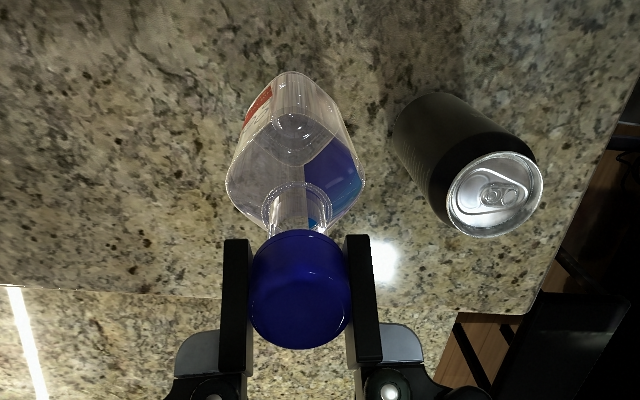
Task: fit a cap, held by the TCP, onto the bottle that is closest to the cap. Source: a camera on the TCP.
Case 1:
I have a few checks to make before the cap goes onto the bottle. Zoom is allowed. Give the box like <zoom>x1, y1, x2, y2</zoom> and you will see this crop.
<zoom>180, 100, 440, 360</zoom>
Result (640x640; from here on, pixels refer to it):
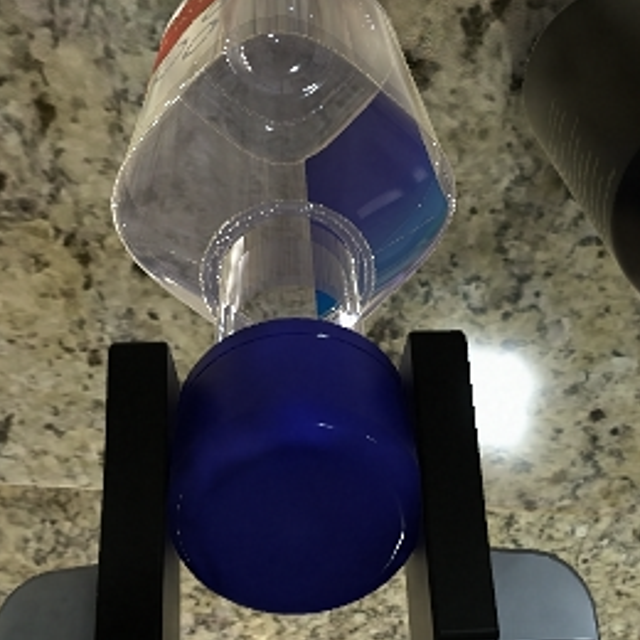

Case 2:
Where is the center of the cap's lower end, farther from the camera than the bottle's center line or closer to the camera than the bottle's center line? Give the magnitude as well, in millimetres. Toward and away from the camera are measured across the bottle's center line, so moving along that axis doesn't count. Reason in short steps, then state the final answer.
Leading end at (293, 417), bottle at (290, 340)
Gap along the axis ≈ 33.0 mm
Pushed straight on, it lands at (288, 292)
Its miss has a component of 48.2 px closer to the camera
Scale that way ≈ 5.11 px/mm
Offset = 48.2 / 5.11 = 9.4 mm
=> Closer, 9.4 mm

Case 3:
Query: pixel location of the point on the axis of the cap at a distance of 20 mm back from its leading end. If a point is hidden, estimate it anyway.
(297, 517)

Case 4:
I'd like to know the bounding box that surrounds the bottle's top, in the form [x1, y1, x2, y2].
[214, 274, 365, 401]

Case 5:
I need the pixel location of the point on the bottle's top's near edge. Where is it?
(288, 274)

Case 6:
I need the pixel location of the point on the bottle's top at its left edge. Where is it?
(214, 344)

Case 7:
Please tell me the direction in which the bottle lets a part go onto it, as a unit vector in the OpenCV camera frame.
[-0.07, -0.47, 0.88]

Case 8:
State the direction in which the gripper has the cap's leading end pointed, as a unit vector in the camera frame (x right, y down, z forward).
[-0.07, -0.43, 0.90]

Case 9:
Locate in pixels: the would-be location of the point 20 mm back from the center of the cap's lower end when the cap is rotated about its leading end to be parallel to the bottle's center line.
(298, 522)
